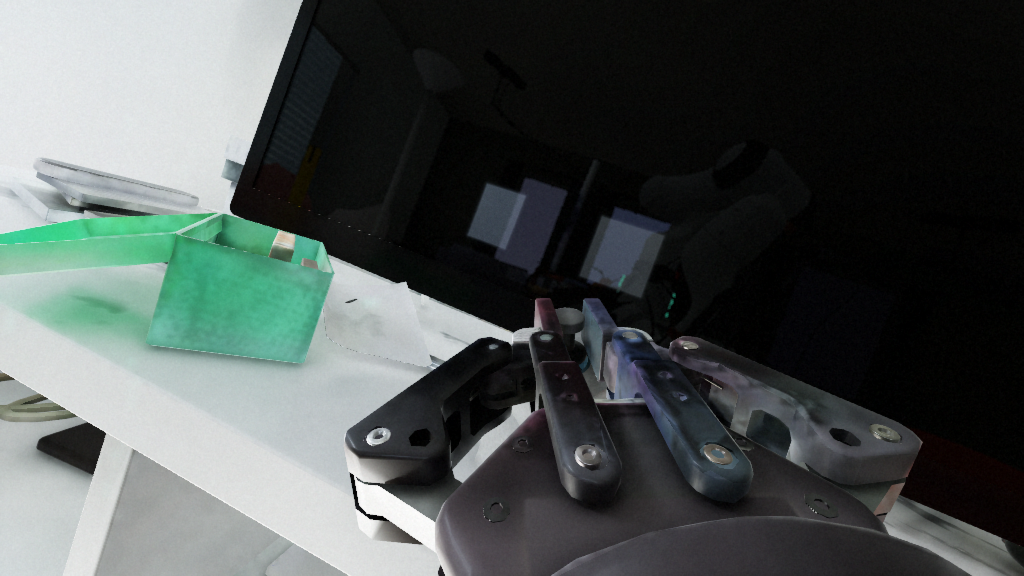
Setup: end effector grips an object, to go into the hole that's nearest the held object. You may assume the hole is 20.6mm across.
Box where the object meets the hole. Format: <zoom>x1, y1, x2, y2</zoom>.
<zoom>520, 290, 620, 390</zoom>
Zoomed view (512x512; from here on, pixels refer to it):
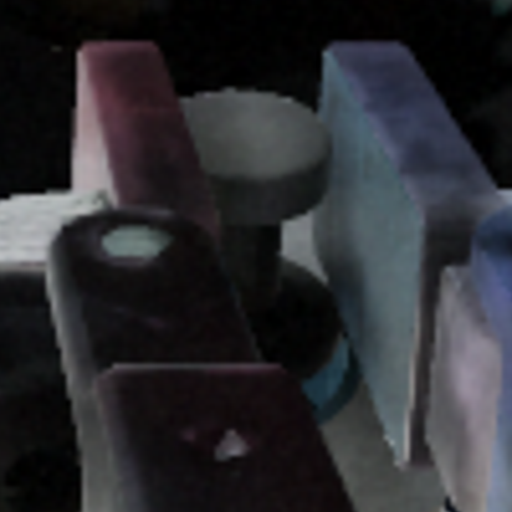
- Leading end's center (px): (233, 332)
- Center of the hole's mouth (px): (235, 346)
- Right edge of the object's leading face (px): (341, 339)
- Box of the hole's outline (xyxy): [126, 271, 346, 429]
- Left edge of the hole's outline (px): (125, 338)
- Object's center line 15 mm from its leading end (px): (239, 197)
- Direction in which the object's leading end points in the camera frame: [0.03, 0.90, 0.44]
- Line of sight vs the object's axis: 53 degrees
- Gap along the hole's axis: 1.5 mm
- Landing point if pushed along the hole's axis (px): (233, 343)

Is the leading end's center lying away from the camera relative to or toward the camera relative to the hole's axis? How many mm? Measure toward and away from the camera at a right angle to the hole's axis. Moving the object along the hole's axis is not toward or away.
0.4 mm away

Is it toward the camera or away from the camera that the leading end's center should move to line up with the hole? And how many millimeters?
0.4 mm toward

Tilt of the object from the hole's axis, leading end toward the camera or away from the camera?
Toward

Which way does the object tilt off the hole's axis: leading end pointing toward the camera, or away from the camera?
Toward
